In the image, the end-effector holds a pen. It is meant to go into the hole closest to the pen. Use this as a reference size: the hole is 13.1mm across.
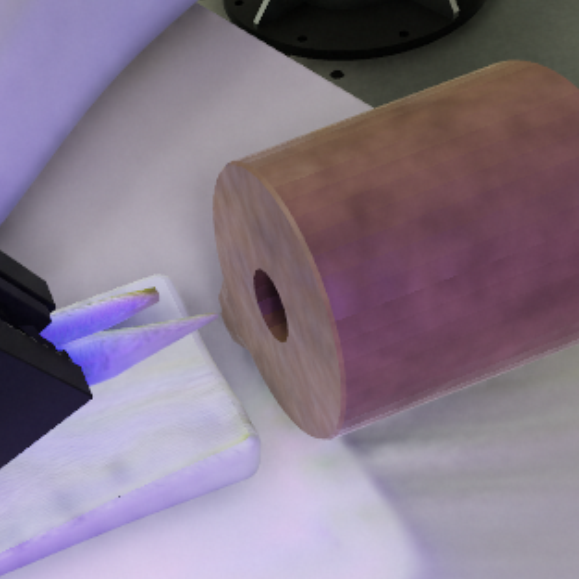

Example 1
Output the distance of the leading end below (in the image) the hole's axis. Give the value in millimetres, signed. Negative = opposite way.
-2

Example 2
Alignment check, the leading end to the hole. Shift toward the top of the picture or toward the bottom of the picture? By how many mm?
Down, 2 mm

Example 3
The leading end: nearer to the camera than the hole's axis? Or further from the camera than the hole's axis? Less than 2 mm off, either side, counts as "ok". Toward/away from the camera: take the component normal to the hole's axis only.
ok
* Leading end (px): (217, 315)
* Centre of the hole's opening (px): (270, 306)
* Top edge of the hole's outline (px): (257, 268)
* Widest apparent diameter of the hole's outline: 78 px
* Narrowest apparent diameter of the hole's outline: 23 px
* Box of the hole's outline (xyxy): [253, 269, 287, 342]
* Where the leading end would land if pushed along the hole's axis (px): (268, 295)
